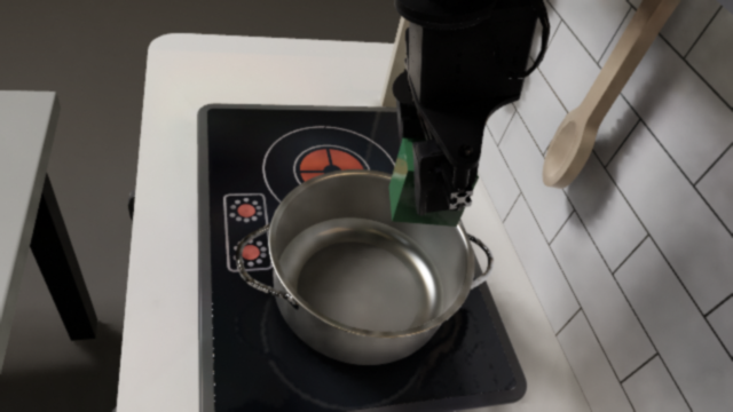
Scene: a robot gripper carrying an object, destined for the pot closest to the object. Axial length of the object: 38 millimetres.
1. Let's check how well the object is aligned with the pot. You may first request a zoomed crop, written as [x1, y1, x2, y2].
[250, 12, 650, 412]
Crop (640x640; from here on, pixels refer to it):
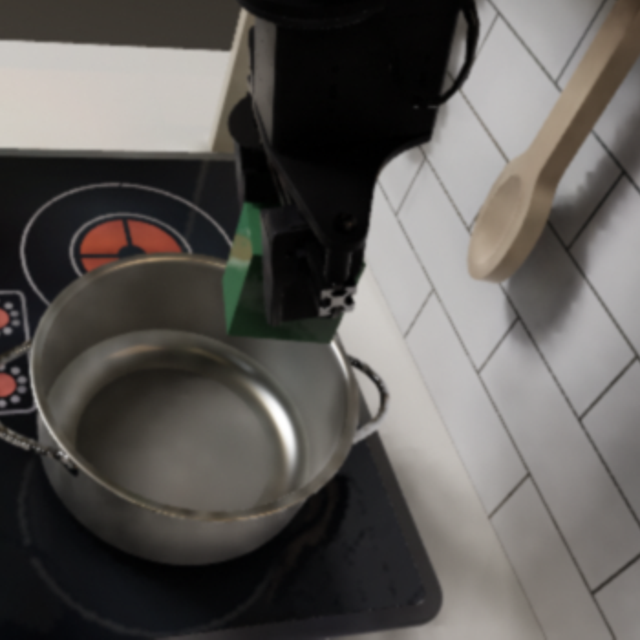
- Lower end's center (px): [275, 311]
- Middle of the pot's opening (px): [198, 369]
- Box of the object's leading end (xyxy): [222, 280, 330, 344]
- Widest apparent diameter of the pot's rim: 318 px
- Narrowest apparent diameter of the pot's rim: 246 px
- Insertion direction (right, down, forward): [-0.18, 0.66, 0.73]
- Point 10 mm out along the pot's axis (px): [204, 352]
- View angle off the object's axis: 46°
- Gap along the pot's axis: 28.7 mm
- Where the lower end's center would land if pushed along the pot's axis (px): [255, 362]

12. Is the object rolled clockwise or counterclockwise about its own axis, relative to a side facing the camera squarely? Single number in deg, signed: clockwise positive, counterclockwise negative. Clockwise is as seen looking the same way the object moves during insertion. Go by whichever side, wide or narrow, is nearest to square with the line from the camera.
-21

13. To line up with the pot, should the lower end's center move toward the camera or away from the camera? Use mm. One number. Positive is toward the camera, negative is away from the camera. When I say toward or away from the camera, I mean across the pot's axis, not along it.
12.5

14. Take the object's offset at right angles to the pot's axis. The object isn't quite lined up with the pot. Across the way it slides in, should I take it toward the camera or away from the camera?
toward

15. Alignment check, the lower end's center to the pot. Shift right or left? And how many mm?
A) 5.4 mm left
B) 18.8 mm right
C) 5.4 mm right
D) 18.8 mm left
D

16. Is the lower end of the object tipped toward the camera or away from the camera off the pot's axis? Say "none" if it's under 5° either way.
none
